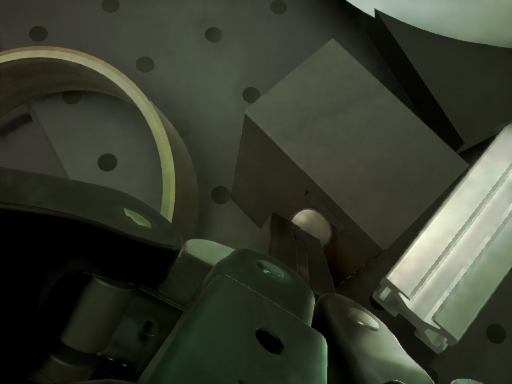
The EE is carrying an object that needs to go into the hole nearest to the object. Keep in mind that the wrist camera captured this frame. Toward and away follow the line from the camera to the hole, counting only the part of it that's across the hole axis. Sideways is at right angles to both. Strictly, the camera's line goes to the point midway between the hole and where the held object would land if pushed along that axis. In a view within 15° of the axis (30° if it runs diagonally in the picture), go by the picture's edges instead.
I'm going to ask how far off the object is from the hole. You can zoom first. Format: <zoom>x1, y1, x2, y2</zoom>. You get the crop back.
<zoom>280, 170, 380, 270</zoom>
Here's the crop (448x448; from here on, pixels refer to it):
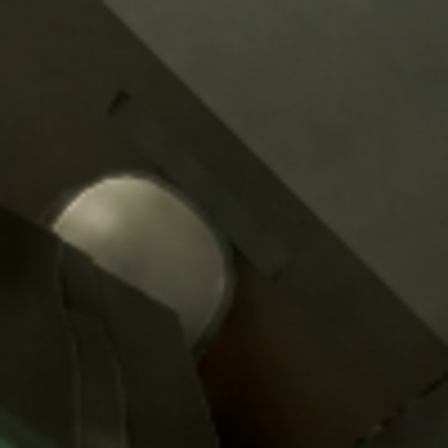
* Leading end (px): (184, 199)
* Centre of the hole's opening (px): (198, 185)
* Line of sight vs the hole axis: 70°
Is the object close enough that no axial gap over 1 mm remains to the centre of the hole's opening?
Yes
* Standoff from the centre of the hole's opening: 0 mm
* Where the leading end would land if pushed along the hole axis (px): (190, 193)
